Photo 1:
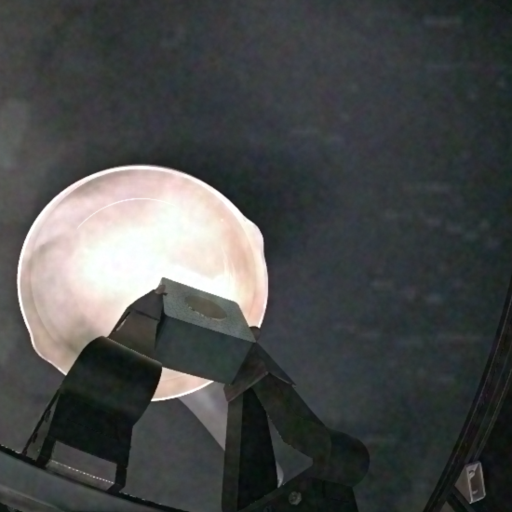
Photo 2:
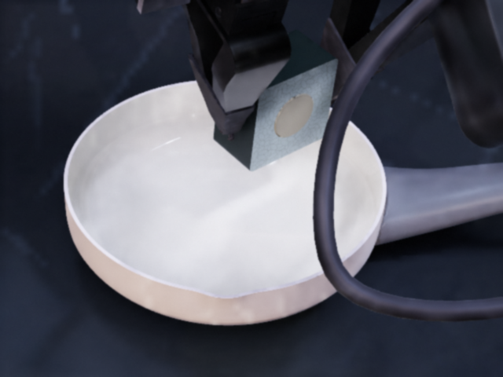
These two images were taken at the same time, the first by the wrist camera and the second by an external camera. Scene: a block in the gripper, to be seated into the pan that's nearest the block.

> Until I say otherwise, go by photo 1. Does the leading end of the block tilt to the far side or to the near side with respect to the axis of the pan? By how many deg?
3 degrees to the near side
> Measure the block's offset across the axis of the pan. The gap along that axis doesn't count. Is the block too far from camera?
Yes
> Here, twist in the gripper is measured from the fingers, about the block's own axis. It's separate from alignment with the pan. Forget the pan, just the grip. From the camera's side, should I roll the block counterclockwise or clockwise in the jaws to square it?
clockwise
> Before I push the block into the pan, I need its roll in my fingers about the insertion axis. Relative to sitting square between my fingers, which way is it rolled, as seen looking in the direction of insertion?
Counterclockwise
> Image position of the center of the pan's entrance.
(139, 293)
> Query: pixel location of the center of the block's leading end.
(191, 309)
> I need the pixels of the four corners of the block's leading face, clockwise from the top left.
(161, 276), (237, 302), (219, 340), (145, 316)
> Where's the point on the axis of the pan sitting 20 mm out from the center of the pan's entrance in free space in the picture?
(138, 311)
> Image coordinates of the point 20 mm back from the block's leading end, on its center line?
(196, 331)
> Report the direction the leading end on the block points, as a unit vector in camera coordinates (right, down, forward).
[-0.19, -0.27, 0.94]
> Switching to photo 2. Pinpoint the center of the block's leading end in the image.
(269, 139)
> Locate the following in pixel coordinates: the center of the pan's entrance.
(222, 176)
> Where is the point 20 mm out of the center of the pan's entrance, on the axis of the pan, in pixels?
(224, 133)
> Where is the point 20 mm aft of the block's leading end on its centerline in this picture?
(275, 96)
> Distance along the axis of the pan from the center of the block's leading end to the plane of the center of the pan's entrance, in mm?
4.2 mm
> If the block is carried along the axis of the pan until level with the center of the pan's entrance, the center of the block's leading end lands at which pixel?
(268, 148)
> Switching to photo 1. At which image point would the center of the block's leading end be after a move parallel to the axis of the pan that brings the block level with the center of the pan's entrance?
(190, 306)
